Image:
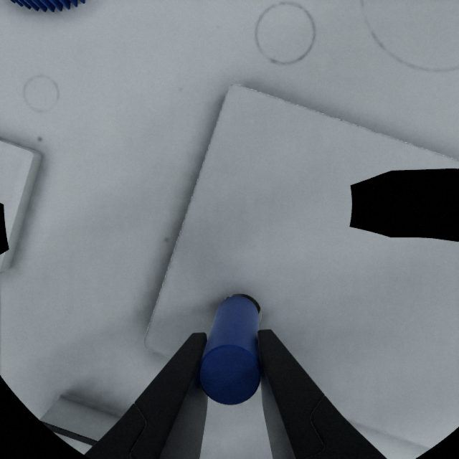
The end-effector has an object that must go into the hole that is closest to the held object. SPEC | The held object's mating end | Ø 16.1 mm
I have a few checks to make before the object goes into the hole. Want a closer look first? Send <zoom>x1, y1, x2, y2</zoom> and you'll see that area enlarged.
<zoom>150, 240, 290, 380</zoom>
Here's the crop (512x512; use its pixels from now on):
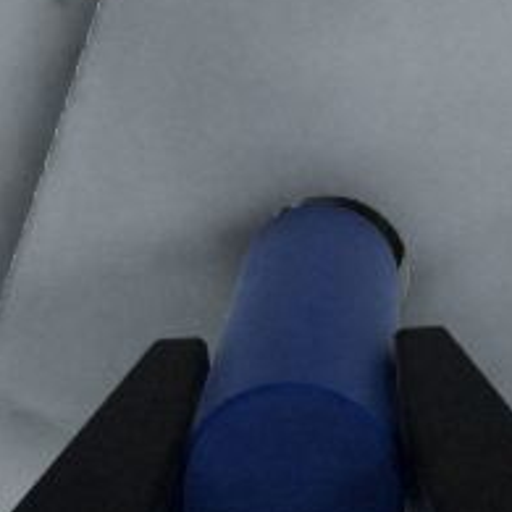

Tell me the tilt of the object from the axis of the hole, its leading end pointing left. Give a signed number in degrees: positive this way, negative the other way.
0

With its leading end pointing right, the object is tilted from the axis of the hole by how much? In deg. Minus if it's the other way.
0

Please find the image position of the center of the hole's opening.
(328, 276)

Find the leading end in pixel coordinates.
(320, 278)

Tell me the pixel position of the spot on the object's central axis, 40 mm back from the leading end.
(303, 436)

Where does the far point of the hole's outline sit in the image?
(323, 355)

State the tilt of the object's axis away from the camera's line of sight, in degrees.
17 degrees

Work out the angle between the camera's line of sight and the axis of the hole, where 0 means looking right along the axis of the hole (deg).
17 degrees

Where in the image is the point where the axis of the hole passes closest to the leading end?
(328, 283)

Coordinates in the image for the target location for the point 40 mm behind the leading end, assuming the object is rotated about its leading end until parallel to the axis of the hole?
(308, 436)

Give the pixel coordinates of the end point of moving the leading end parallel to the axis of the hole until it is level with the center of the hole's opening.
(320, 271)
